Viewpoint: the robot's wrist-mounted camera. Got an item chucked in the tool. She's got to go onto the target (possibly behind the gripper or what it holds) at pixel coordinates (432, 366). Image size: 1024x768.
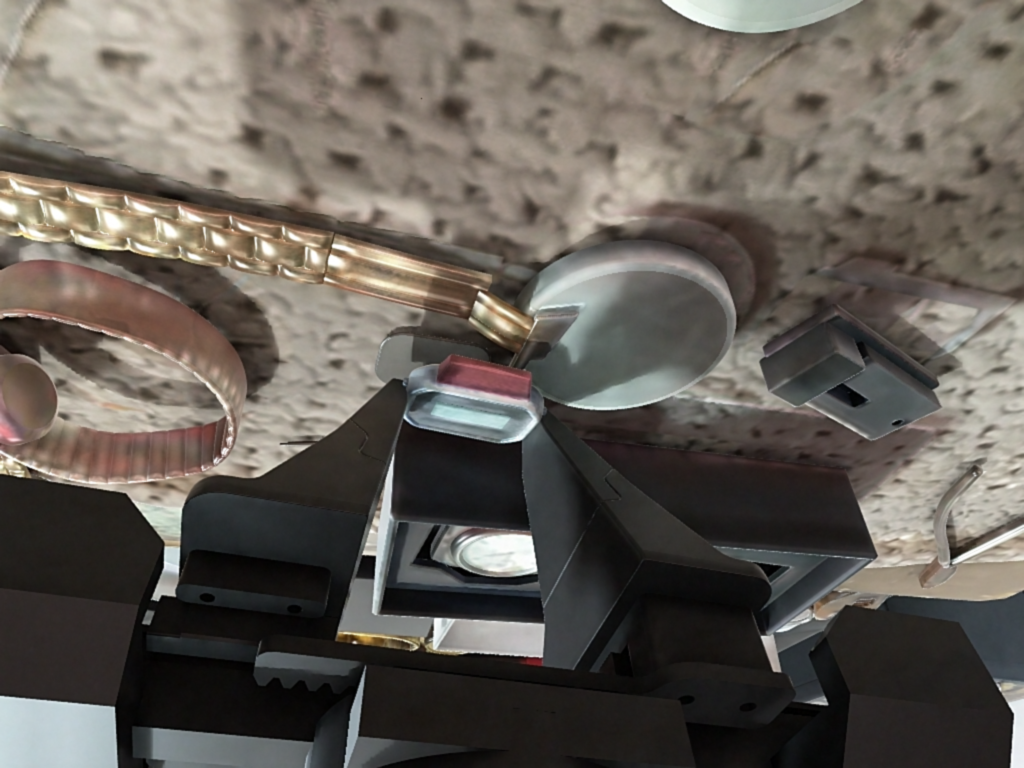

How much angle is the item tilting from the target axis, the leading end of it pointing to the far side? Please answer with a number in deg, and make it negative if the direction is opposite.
-12
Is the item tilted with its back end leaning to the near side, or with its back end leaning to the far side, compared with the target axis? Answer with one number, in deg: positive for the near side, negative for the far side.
-12
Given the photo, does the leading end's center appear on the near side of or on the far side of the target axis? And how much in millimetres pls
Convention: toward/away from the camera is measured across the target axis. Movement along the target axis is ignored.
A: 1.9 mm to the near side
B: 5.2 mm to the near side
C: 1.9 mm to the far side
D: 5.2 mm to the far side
A
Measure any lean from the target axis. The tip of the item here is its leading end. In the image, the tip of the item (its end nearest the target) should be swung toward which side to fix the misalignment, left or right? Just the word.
left
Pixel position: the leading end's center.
(472, 392)
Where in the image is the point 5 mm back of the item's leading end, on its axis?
(470, 409)
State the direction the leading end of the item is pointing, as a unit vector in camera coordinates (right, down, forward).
[0.09, -0.89, 0.44]
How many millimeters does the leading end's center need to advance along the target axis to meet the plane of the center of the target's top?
10.2 mm
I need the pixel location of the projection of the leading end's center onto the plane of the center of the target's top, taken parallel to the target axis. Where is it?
(472, 362)
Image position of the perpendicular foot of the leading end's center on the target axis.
(431, 396)
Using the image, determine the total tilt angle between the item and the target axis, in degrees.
14
